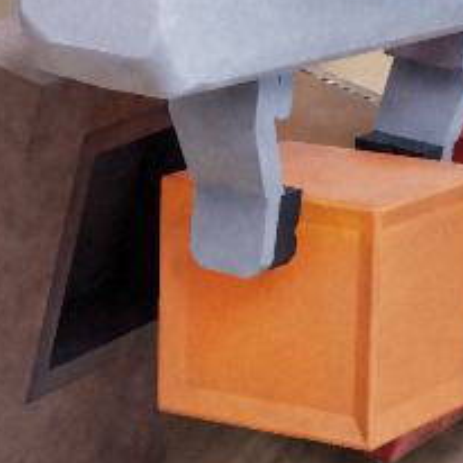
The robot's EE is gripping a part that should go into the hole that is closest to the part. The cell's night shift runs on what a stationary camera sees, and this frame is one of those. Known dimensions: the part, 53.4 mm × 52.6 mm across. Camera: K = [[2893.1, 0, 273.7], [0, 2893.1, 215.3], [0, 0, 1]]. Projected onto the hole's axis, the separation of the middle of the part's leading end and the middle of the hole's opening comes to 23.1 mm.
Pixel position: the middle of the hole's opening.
(137, 236)

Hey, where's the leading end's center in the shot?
(222, 271)

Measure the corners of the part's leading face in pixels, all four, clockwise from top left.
(158, 175), (285, 139), (280, 360), (155, 411)

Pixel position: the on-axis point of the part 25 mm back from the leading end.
(318, 287)

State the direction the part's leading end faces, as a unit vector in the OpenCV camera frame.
[-0.86, -0.13, 0.50]

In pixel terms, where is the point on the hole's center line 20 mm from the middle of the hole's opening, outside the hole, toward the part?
(210, 270)

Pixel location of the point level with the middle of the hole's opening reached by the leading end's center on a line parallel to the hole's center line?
(138, 232)

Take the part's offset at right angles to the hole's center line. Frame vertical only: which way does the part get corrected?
Toward the bottom

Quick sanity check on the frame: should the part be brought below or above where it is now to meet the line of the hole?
Below

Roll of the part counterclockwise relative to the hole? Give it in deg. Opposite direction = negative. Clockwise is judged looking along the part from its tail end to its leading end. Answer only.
-3

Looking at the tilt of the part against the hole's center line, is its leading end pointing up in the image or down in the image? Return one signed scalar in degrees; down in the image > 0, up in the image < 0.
+14

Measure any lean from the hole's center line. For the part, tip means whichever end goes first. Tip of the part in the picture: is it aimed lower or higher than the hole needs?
lower

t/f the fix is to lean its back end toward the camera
false

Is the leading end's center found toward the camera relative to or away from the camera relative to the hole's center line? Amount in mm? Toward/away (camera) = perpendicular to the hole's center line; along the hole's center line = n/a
0.7 mm toward

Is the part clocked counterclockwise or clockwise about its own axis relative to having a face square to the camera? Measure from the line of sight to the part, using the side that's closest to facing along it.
counterclockwise
